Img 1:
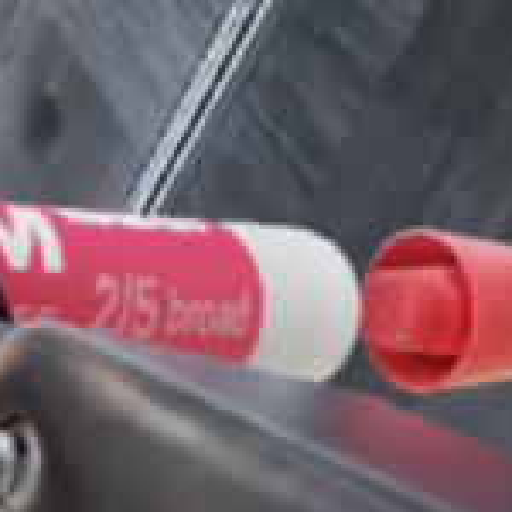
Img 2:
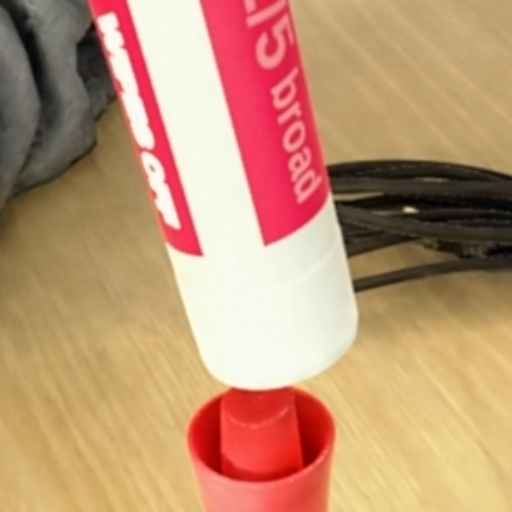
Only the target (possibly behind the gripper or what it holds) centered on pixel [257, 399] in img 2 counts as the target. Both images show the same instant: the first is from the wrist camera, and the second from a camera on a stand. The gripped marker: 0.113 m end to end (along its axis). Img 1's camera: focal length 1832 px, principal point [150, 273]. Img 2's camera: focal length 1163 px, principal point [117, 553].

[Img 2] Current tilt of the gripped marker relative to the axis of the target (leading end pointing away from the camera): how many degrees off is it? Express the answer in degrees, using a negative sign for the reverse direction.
-5
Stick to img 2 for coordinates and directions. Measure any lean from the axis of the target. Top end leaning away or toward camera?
away
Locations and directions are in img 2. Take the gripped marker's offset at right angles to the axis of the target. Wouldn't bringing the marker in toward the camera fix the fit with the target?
No
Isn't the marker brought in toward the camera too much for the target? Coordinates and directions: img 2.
Yes
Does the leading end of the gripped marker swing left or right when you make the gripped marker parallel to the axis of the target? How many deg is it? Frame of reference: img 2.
Left, 10 degrees
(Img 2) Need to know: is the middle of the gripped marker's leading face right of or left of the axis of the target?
Right
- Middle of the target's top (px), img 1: [382, 309]
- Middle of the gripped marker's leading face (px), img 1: [296, 309]
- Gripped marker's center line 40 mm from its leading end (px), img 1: [45, 298]
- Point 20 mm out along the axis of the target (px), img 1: [249, 305]
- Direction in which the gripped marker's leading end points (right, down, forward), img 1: [0.66, 0.04, 0.75]
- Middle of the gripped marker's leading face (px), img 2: [280, 341]
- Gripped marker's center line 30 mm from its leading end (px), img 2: [214, 96]
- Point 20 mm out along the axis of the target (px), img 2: [247, 265]
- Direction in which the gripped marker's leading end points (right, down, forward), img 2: [0.31, 0.68, 0.66]
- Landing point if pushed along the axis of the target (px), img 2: [283, 405]
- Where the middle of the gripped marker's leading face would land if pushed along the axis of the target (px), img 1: [361, 311]
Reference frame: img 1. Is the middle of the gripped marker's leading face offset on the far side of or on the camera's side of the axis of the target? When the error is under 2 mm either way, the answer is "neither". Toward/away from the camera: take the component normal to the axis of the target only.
Far side
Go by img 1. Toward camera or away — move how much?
3 mm toward the camera.
